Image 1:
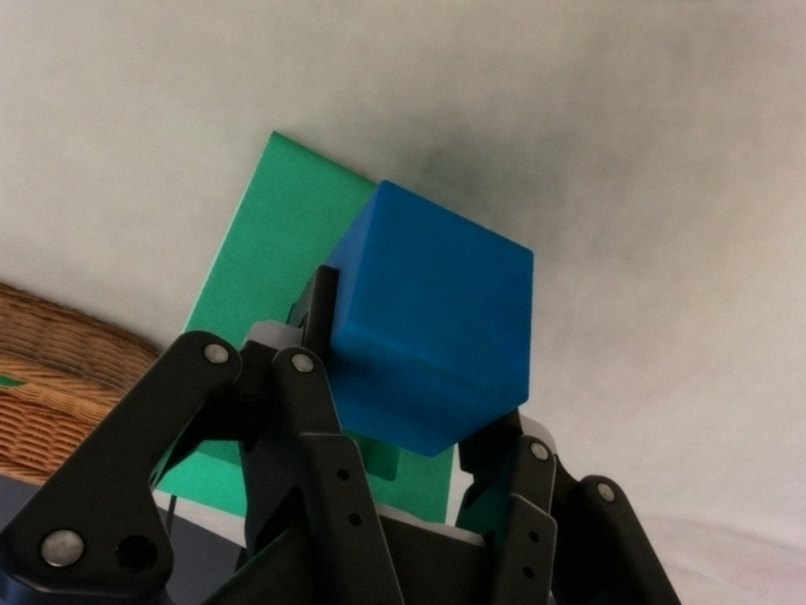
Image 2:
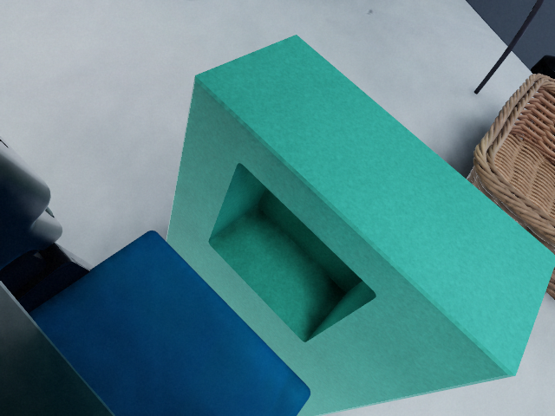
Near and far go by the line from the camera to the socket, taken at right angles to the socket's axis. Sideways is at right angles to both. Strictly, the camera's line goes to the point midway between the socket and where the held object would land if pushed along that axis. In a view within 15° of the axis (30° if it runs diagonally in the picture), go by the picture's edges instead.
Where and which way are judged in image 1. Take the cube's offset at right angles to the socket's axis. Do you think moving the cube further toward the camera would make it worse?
Yes
